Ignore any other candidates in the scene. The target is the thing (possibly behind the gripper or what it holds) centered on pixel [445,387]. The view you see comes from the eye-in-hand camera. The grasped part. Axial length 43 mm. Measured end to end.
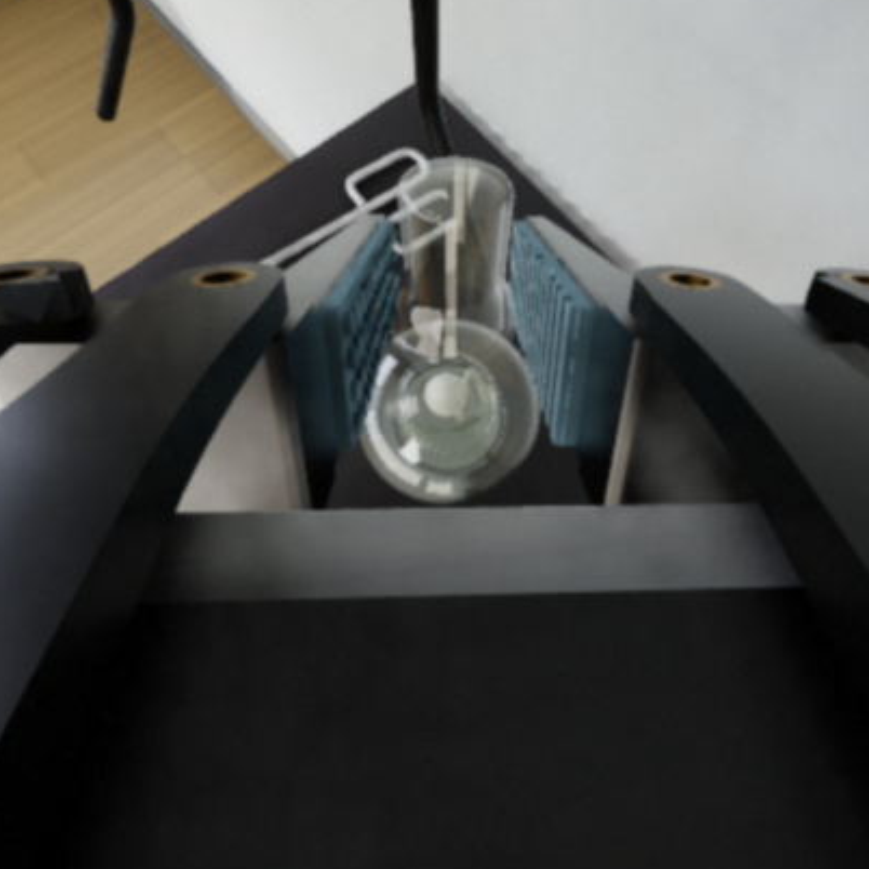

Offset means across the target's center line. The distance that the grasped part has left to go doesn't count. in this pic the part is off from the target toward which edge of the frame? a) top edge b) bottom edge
a
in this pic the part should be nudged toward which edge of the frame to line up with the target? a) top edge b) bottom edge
b
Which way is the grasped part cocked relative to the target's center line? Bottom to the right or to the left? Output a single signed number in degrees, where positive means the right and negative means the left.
0
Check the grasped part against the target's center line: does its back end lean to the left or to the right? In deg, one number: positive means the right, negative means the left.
0
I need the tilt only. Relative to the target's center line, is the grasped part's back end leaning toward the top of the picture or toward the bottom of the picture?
Up
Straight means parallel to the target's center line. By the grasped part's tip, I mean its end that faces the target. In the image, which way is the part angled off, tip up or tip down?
Tip down
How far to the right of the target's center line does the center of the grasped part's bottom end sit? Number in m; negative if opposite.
+0.0033
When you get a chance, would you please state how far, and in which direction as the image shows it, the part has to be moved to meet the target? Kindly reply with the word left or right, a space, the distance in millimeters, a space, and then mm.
left 3.3 mm
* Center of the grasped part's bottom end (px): [454, 317]
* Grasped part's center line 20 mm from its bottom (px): [454, 259]
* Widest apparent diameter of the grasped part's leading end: 128 px
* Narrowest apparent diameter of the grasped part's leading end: 92 px
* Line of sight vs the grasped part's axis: 44 degrees
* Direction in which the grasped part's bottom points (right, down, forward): [-0.03, 0.67, 0.74]
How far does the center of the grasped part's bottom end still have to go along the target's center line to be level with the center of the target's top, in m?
Can't tell exactly when looking along the axis: about 0.0400 to 0.0580 m. A side view would help.
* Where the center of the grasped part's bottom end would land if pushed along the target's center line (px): [454, 362]
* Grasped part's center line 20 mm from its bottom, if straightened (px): [454, 290]
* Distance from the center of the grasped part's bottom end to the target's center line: 0.0104 m
